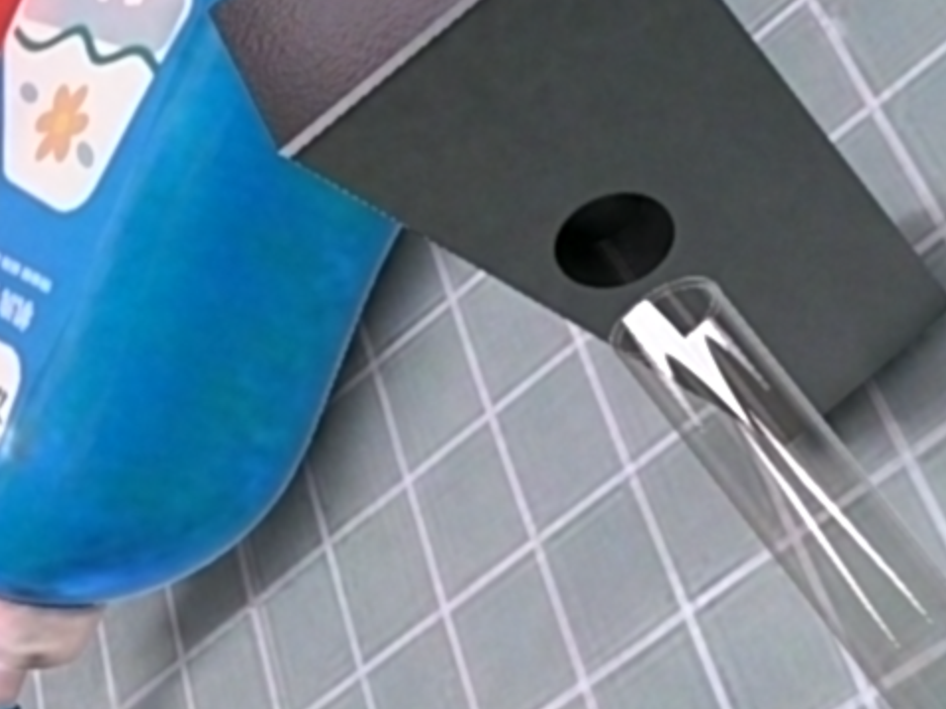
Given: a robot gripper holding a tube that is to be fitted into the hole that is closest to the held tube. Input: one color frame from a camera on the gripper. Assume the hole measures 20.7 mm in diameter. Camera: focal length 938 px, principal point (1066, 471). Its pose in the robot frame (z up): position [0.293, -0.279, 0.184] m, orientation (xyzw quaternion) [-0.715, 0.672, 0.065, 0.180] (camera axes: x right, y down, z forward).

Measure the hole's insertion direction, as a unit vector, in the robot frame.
[0.71, 0.70, 0.00]
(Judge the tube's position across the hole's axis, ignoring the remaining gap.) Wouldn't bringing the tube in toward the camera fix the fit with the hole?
No
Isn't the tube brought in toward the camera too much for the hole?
Yes
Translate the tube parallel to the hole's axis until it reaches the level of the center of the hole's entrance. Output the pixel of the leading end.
(605, 230)
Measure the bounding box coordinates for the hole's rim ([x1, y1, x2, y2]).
[553, 192, 675, 288]
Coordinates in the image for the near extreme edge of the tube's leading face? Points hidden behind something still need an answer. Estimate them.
(648, 291)
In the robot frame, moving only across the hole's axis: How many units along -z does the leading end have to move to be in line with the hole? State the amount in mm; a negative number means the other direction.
3.3
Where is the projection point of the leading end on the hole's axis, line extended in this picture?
(675, 328)
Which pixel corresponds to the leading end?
(665, 317)
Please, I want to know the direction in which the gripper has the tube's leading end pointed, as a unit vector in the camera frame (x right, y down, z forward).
[-0.63, -0.77, 0.10]
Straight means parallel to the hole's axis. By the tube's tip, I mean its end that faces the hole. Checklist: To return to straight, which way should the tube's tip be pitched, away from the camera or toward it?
The tip should be pitched 14° away from the camera.
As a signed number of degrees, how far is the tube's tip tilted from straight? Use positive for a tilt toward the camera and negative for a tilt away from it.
+14°
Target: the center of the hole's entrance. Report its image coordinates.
(616, 242)
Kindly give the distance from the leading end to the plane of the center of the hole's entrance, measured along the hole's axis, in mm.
22.5 mm
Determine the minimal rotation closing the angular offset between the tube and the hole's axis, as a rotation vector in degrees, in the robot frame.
[-10, 10, 2]
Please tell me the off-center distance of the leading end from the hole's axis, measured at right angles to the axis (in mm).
3.5 mm
